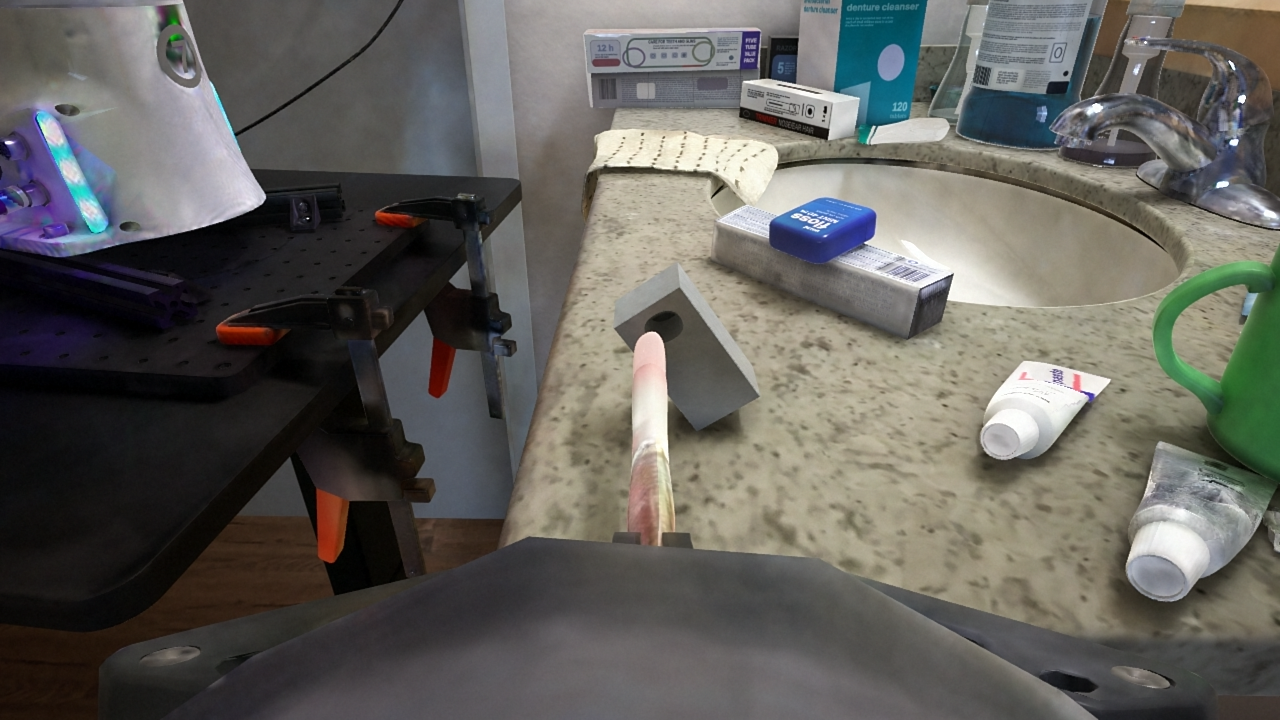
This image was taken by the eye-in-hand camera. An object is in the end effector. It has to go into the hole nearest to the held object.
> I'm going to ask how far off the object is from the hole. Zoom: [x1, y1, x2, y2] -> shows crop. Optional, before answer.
[570, 280, 690, 400]
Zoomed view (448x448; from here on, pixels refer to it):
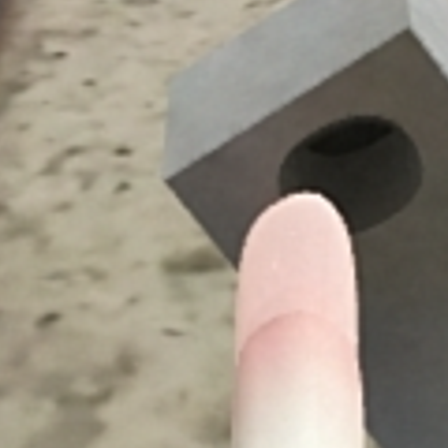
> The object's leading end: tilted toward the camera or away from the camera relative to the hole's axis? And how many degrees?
Toward, 1°
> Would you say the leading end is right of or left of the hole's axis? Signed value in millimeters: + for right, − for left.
-5.7
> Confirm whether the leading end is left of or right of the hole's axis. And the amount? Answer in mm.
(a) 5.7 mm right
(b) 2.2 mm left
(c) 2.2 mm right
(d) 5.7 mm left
d
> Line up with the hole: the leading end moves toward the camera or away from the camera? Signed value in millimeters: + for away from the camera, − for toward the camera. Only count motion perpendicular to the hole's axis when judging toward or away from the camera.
-4.3
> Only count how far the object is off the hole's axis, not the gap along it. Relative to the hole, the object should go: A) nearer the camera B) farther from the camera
A
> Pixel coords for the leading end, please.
[295, 216]
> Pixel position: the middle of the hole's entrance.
[350, 176]
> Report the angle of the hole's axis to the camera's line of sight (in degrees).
27°
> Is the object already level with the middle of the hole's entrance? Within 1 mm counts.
Yes
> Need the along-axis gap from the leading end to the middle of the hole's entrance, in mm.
0.1 mm
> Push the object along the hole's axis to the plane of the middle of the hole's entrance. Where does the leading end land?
[295, 215]
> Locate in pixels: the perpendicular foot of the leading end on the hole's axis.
[350, 177]
